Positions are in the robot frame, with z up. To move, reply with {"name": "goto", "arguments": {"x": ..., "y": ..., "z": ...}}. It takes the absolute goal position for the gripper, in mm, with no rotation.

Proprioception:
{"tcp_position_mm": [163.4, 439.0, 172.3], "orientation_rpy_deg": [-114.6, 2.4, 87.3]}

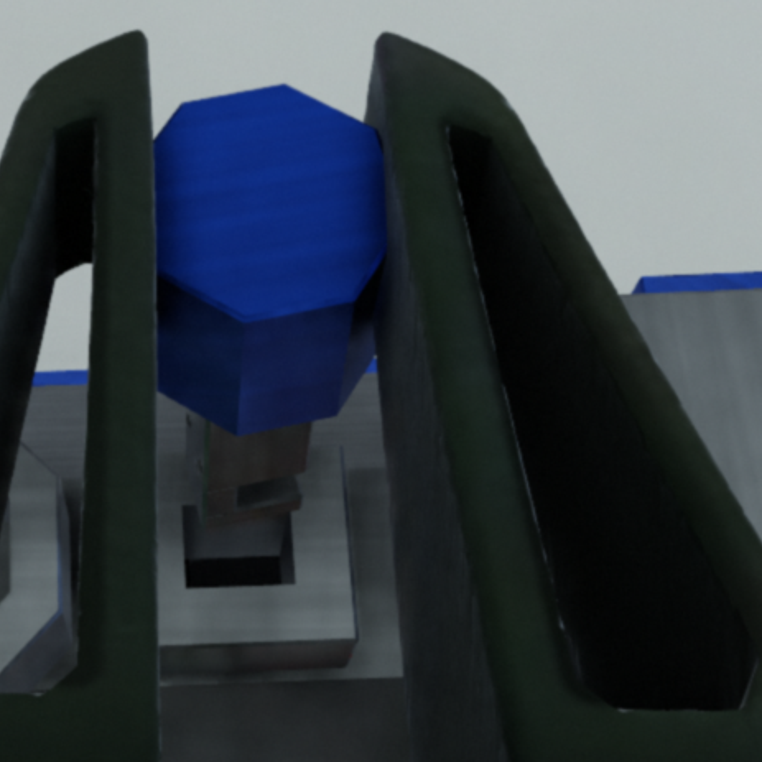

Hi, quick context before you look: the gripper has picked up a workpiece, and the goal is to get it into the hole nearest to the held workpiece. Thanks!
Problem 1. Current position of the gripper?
[163.4, 439.0, 172.3]
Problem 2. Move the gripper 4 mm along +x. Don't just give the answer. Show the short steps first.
Now at [163.4, 439.0, 172.3]
Move by [4.0, 0.0, 0.0]
x: 163.4 + 4.0 = 167.4
y: 439.0 + 0.0 = 439.0
z: 172.3 + 0.0 = 172.3
So: {"name": "goto", "arguments": {"x": 167.4, "y": 439.0, "z": 172.3}}
